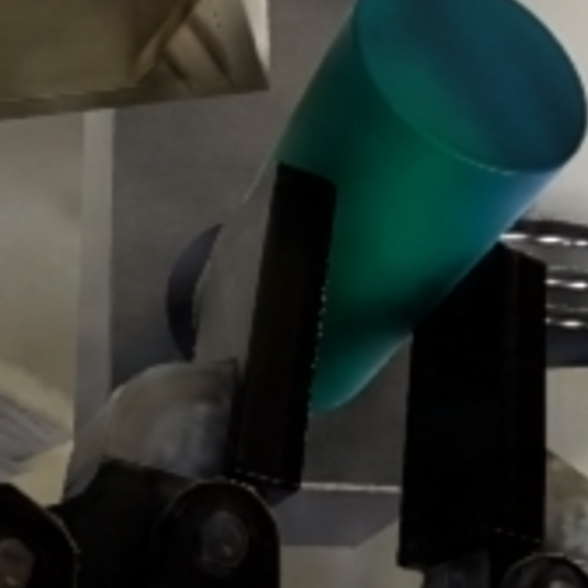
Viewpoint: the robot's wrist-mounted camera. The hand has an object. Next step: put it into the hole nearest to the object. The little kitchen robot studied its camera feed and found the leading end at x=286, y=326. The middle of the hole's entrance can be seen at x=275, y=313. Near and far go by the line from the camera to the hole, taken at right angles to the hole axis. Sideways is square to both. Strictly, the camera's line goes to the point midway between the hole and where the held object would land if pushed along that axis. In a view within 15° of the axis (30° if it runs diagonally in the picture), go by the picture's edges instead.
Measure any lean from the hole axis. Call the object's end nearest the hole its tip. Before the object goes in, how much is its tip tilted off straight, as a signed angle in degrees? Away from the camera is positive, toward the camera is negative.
-6°

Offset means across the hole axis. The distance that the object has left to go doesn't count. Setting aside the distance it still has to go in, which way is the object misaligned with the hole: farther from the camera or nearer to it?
Nearer

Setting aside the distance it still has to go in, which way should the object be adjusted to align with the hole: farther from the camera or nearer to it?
Farther

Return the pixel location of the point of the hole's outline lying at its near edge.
x=217, y=393

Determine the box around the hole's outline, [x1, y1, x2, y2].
[166, 217, 377, 416]

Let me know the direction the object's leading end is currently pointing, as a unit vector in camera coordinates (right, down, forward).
[-0.42, 0.46, 0.78]

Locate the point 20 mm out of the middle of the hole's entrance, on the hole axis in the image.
x=317, y=254

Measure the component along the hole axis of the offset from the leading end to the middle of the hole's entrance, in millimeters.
7.6 mm

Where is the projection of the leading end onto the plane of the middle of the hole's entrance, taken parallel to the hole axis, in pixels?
x=271, y=346

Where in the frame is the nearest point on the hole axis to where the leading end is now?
x=290, y=292
